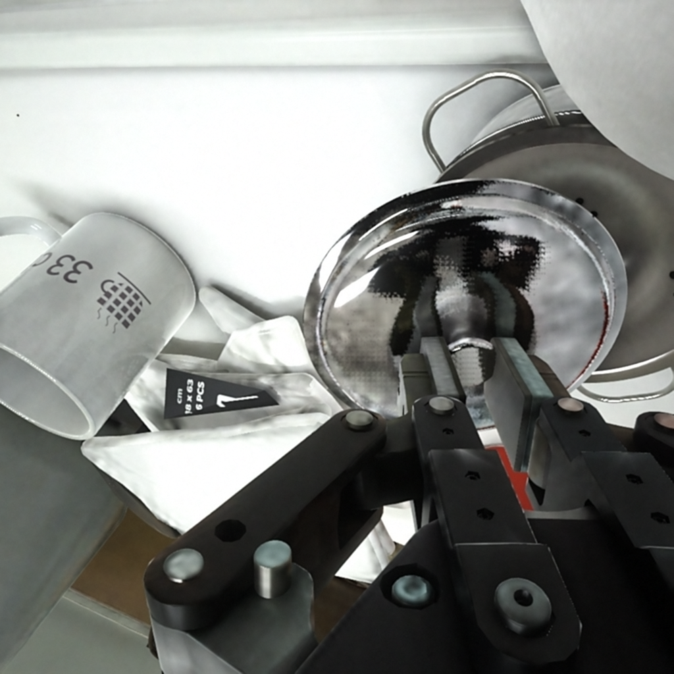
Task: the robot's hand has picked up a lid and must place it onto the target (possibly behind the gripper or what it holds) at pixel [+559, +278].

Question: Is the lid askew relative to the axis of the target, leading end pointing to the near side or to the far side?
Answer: Far side
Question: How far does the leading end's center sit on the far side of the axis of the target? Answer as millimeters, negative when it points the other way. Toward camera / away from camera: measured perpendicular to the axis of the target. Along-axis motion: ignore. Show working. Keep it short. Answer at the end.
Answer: Leading end at [459, 327], target at [559, 278]
Gap along the axis ≈ 25.0 mm
Pushed straight on, it lands at [477, 276]
Its miss has a component of 16.0 px to the far side
Scale that way ≈ 2.37 px/mm
Offset = 16.0 / 2.37 = 6.8 mm
Answer: +6.8
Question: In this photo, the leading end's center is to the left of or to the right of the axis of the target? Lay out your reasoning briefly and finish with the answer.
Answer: Leading end at [459, 327], target at [559, 278]
Gap along the axis ≈ 25.0 mm
Pushed straight on, it lands at [477, 276]
Its miss has a component of 79.3 px left
Scale that way ≈ 3.19 px/mm
Offset = 79.3 / 3.19 = 24.9 mm
Answer: Left
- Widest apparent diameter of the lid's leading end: 327 px
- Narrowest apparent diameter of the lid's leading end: 250 px
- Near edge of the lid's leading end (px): [480, 176]
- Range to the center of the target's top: 19.0 cm
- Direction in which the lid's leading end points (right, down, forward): [0.02, -0.63, 0.78]
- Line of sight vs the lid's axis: 39°
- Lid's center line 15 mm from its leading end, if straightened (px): [447, 362]
